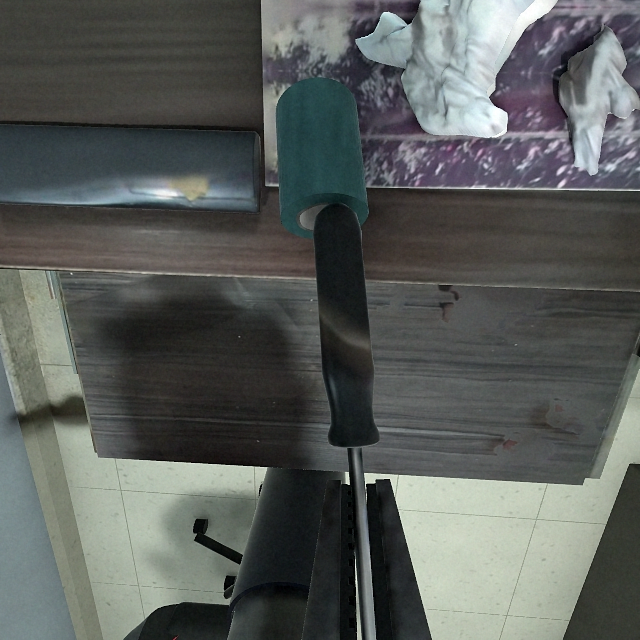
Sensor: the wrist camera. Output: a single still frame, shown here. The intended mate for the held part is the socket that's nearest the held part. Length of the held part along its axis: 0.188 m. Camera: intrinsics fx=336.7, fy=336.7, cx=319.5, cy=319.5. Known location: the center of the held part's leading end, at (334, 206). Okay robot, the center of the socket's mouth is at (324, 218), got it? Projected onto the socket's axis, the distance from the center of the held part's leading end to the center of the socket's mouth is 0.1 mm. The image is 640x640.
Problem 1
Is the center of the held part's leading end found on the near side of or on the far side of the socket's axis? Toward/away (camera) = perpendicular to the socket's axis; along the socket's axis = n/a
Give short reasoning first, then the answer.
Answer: Leading end at (334, 206), socket at (324, 218)
Gap along the axis ≈ 0.1 mm
Pushed straight in, it lands at (334, 206)
Its miss has a component of 11.2 px to the near side
Scale that way ≈ 1.33 px/mm
Offset = 11.2 / 1.33 = 8.4 mm
Answer: Near side

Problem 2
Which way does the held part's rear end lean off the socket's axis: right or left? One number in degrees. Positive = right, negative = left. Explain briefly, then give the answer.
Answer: Leading end at (334, 206)
50 mm back along its center line: (345, 333)
If it were straight, that would be at (345, 332)
The difference has a component of 0.7 px left
At about 2.79 px/mm, that's 0.7 / 2.79 = 0.3 mm
Its rear end leans asin(0.3 / 50) = 0° that way
Answer: 0

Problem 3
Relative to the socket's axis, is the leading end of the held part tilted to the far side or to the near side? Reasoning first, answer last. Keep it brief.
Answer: If it were straight, the held part would be seen about 58° from end-on
It's seen about 60° from end-on
Its rear end leans 60 - 58 = 2° to the far side, so its leading end points to the near side
Answer: Near side

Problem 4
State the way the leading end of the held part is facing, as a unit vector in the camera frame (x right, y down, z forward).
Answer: [-0.07, -0.98, 0.19]
